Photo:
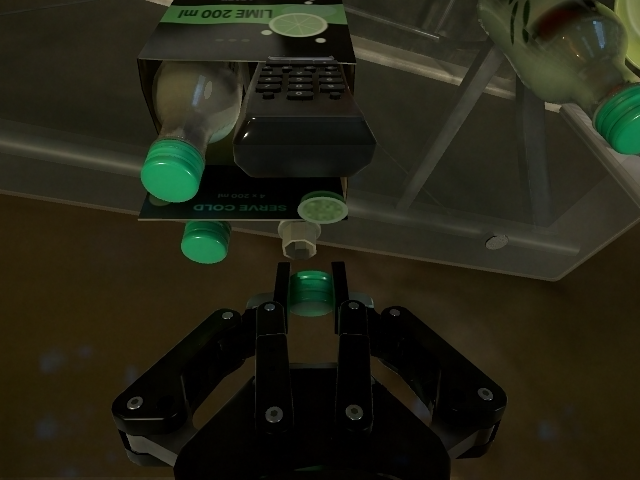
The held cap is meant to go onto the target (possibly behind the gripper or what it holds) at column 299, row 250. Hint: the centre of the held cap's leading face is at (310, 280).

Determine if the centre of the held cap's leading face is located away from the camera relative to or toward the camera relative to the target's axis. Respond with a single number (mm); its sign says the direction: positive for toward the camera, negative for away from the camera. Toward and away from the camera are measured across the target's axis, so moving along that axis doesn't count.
-3.6
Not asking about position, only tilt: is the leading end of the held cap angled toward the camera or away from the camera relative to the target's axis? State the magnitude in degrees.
toward, 8 degrees
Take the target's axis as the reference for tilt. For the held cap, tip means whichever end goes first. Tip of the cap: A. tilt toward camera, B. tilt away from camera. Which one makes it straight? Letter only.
B
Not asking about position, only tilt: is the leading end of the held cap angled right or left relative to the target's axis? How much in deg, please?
0 degrees
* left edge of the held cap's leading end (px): (287, 280)
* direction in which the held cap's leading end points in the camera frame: [-0.02, -0.85, 0.52]
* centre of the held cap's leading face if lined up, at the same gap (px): (299, 277)
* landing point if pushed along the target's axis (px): (310, 253)
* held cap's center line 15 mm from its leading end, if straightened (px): (311, 304)
